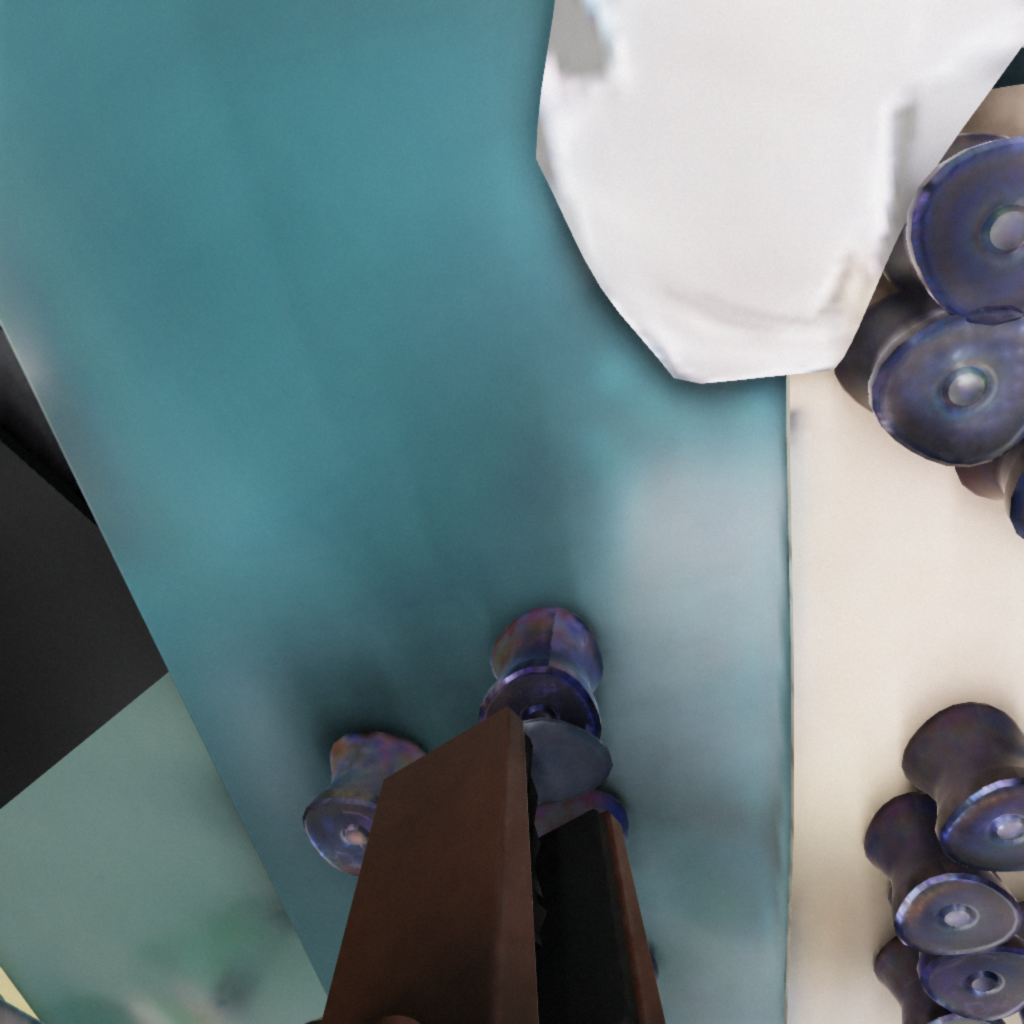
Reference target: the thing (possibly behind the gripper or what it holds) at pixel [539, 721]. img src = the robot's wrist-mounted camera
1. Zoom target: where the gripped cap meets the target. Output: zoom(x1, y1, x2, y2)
zoom(440, 620, 740, 920)
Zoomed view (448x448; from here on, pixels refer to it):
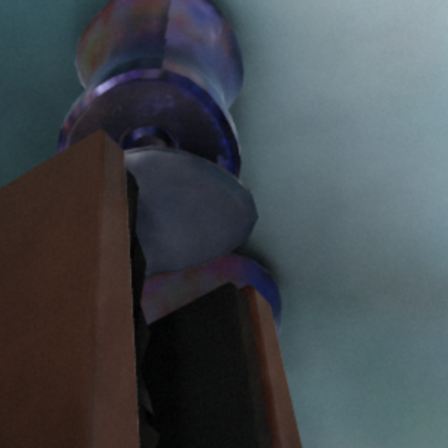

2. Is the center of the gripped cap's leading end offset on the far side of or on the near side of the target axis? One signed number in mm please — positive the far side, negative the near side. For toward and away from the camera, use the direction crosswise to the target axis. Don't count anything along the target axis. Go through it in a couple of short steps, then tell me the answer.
Leading end at [166, 208], target at [149, 151]
Gap along the axis ≈ 9.8 mm
Pushed straight on, it lands at [171, 151]
Its miss has a component of 2.4 px to the near side
Scale that way ≈ 6.26 px/mm
Offset = 2.4 / 6.26 = 0.4 mm
=> -0.4

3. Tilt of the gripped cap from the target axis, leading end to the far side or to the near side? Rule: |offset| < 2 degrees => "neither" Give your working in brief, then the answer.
If it were straight, the gripped cap would be seen about 44° from end-on
It's seen about 47° from end-on
Its rear end leans 47 - 44 = 3° to the far side, so its leading end points to the near side
=> near side

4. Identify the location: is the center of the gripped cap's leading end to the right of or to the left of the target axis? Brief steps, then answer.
Leading end at [166, 208], target at [149, 151]
Gap along the axis ≈ 9.8 mm
Pushed straight on, it lands at [171, 151]
Its miss has a component of 22.5 px right
Scale that way ≈ 8.06 px/mm
Offset = 22.5 / 8.06 = 2.8 mm
=> right

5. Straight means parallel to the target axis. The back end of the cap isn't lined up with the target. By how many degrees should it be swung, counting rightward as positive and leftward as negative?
-5°

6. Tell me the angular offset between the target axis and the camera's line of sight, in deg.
41 degrees

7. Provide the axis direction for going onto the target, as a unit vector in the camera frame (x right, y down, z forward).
[0.11, -0.43, 0.89]

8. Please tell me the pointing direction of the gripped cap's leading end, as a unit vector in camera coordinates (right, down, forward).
[0.03, -0.49, 0.87]

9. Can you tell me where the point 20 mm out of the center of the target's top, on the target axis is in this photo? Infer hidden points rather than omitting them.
[134, 275]
